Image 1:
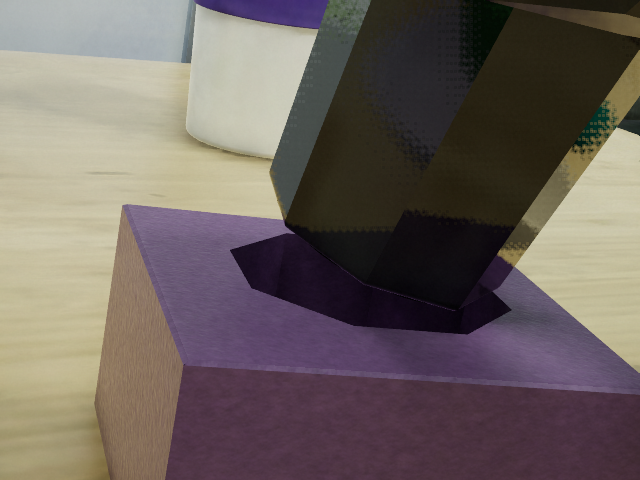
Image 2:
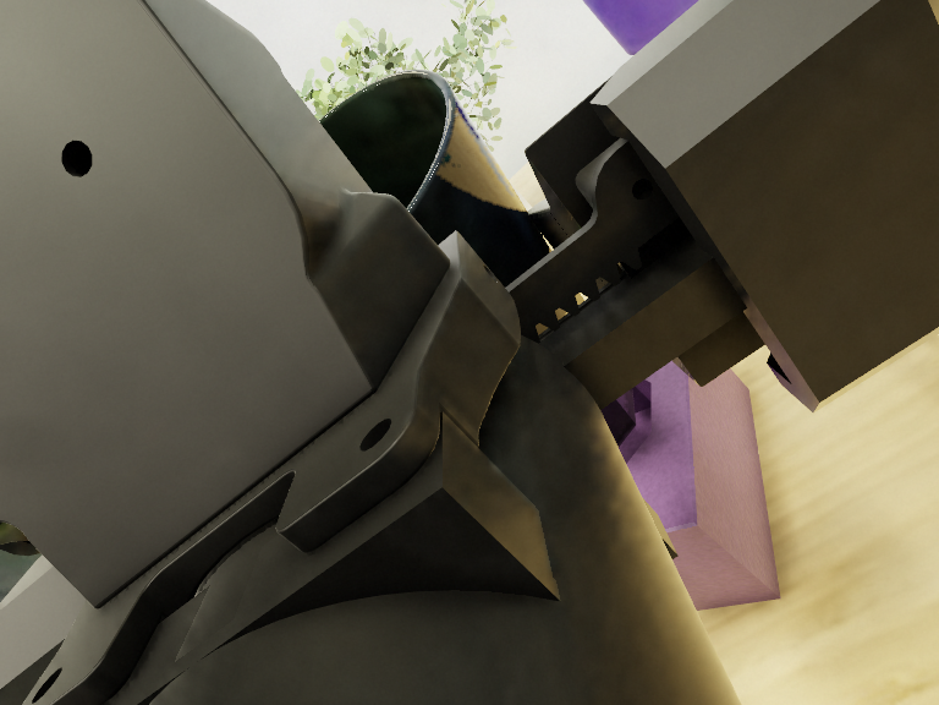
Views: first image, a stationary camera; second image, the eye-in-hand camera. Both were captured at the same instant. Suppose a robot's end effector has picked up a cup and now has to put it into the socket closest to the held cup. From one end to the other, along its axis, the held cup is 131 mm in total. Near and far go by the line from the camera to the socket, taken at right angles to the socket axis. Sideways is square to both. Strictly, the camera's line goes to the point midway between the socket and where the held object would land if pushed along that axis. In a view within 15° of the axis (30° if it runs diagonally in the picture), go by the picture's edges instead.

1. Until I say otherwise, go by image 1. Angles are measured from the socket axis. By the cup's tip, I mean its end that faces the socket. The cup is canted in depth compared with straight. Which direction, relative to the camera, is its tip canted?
Away from the camera
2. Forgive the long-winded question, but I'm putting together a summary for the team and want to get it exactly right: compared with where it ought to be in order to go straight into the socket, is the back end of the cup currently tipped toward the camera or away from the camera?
Toward
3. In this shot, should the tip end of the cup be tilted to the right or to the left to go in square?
It should be tilted to the right.
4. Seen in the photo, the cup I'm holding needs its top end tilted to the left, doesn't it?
Yes
